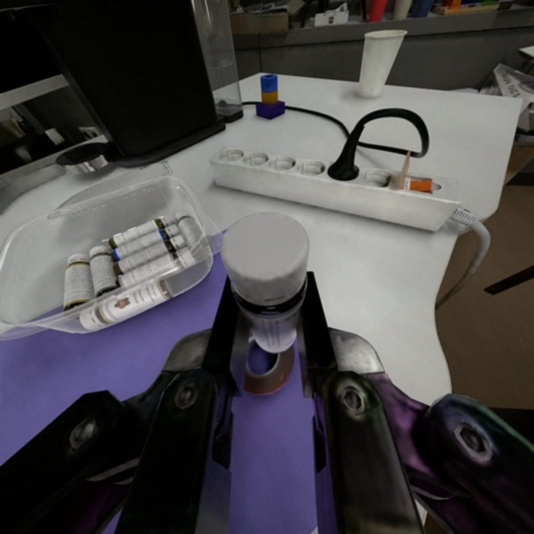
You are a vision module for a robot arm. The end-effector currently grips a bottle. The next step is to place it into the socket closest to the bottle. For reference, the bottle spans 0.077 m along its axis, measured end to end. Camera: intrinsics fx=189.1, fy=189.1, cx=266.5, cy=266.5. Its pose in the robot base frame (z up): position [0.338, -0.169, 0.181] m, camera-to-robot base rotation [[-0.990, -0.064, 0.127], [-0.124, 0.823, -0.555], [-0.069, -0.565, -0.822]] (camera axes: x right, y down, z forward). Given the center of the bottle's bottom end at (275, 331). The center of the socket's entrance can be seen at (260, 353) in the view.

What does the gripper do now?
Shift the bottle 13 mm left and 4 mm down in the image. Then guide it straight in.
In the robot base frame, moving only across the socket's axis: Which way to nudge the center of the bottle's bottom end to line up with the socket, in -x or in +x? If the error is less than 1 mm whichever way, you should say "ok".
+x
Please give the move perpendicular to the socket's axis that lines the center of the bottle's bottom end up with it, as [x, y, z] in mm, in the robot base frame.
[12.1, 5.2, 0.0]
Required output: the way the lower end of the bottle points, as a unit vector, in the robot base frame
[0.00, 0.00, -1.00]
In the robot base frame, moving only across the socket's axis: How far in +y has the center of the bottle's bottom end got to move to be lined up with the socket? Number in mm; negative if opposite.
5
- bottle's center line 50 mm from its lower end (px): (270, 292)
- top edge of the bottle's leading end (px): (274, 312)
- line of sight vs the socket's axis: 11.4°
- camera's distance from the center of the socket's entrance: 15.7 cm
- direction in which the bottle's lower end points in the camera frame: [0.07, 0.56, 0.82]
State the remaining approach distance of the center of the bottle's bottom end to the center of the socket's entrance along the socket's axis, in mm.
Can't tell exactly when looking along the axis: about 37 to 54 mm. A look from the side would help.
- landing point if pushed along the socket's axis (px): (277, 348)
